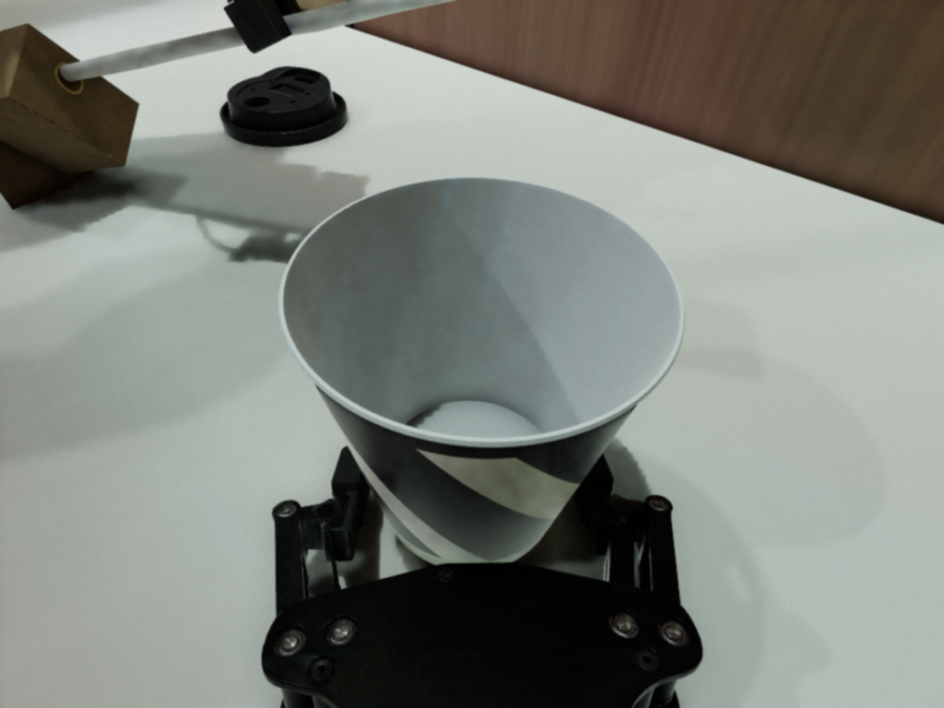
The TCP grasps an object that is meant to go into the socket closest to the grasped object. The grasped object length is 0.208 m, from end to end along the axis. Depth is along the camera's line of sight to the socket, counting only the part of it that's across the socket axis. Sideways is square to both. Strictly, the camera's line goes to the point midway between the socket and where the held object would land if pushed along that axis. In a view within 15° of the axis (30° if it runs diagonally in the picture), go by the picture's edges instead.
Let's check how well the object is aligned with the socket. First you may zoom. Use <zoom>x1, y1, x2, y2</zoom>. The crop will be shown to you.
<zoom>20, 30, 120, 130</zoom>
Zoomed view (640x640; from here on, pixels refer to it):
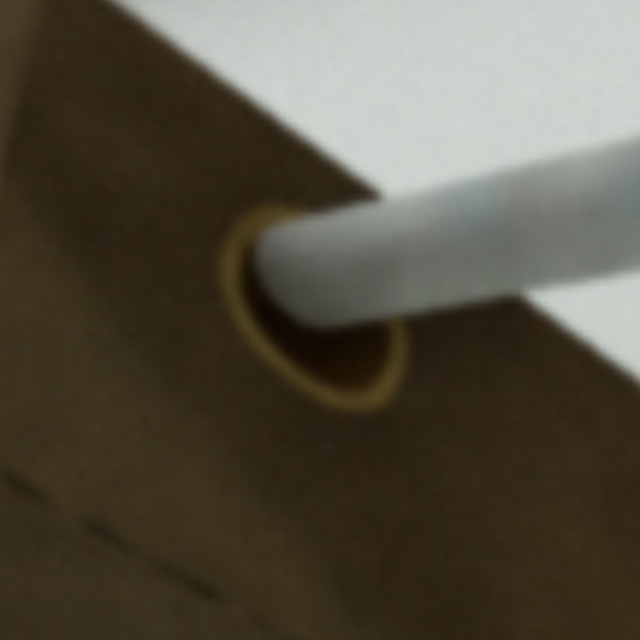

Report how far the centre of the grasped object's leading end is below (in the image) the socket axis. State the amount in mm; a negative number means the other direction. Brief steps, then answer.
Leading end at (307, 275), socket at (318, 309)
Gap along the axis ≈ 0.5 mm
Pushed straight in, it lands at (303, 276)
Its miss has a component of 37.3 px toward the top of the picture
Scale that way ≈ 16.36 px/mm
Offset = 37.3 / 16.36 = 2.3 mm
So: -2.3
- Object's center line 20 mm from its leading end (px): (491, 234)
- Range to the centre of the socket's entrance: 35.6 cm
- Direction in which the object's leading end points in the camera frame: [-0.95, -0.02, 0.31]
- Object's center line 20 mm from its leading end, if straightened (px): (489, 233)
